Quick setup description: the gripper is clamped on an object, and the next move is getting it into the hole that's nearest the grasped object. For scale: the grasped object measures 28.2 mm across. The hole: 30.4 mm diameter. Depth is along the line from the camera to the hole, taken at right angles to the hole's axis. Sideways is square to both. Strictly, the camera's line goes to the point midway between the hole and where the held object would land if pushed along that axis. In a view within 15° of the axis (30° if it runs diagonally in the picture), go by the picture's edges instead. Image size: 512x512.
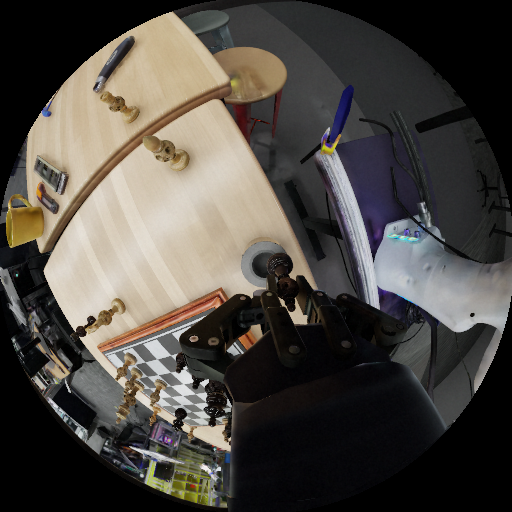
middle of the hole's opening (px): (265, 265)
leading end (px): (279, 263)
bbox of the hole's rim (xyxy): [251, 252, 278, 278]
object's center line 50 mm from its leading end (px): (288, 294)
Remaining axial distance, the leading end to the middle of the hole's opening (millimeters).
Unclear from this far: about 0 to 21 mm. A closer look would settle it.
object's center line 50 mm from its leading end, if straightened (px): (288, 280)
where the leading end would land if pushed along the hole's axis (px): (278, 261)
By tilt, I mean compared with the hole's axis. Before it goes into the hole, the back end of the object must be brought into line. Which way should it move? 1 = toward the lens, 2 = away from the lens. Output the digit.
1
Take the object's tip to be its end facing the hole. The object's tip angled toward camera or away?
toward
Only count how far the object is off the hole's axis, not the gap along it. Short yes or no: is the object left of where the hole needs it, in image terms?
No
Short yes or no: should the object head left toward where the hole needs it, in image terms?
Yes
